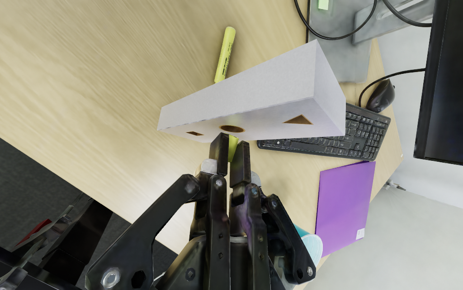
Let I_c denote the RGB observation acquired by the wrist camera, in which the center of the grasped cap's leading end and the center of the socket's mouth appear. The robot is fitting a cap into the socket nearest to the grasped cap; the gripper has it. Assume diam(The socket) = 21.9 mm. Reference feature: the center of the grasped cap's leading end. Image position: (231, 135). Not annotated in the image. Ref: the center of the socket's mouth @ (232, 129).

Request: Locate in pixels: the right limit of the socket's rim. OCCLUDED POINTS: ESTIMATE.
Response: (243, 130)
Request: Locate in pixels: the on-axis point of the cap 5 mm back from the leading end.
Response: (229, 140)
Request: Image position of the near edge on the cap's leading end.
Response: (231, 135)
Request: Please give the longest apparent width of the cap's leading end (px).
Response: 16 px
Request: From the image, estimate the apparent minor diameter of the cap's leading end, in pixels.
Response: 1 px
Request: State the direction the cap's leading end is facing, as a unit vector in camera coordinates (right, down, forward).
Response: [0.37, -0.92, -0.10]
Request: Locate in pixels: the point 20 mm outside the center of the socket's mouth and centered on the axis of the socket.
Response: (229, 150)
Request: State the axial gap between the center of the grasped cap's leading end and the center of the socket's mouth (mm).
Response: 7 mm
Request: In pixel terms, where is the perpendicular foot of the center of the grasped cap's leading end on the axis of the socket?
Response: (231, 136)
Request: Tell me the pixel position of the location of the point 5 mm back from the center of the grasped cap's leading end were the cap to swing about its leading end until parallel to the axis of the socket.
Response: (230, 140)
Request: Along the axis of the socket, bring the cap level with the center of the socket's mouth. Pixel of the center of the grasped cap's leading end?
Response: (232, 128)
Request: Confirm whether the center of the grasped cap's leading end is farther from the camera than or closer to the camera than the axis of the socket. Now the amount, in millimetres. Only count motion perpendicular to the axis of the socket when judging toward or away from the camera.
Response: Unclear from this view: somewhere between 14 mm closer and 2 mm farther. A closer look or another angle would help.
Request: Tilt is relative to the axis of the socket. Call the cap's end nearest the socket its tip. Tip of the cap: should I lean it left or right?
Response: Left.
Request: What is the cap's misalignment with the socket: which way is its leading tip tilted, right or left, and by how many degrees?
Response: Right, 14 degrees
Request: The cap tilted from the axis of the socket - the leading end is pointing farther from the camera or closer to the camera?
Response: closer
